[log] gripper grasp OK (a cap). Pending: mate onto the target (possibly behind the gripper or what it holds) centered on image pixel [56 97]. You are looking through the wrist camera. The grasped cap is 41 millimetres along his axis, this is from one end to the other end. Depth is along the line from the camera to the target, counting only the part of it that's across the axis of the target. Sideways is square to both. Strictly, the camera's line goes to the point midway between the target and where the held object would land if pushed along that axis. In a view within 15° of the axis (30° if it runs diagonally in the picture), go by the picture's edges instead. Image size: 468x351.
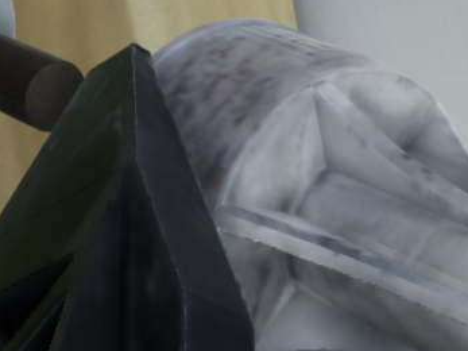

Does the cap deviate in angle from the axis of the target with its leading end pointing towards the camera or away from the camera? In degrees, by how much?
Away, 7°
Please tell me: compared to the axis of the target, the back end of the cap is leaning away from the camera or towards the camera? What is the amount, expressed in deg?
Towards, 7°
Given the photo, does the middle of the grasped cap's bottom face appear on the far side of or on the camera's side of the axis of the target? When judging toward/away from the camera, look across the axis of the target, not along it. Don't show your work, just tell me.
Far side
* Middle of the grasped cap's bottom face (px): (225, 176)
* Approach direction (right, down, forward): [-0.67, -0.16, 0.73]
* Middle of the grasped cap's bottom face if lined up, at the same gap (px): (192, 160)
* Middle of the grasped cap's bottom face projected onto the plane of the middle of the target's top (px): (89, 113)
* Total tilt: 7°
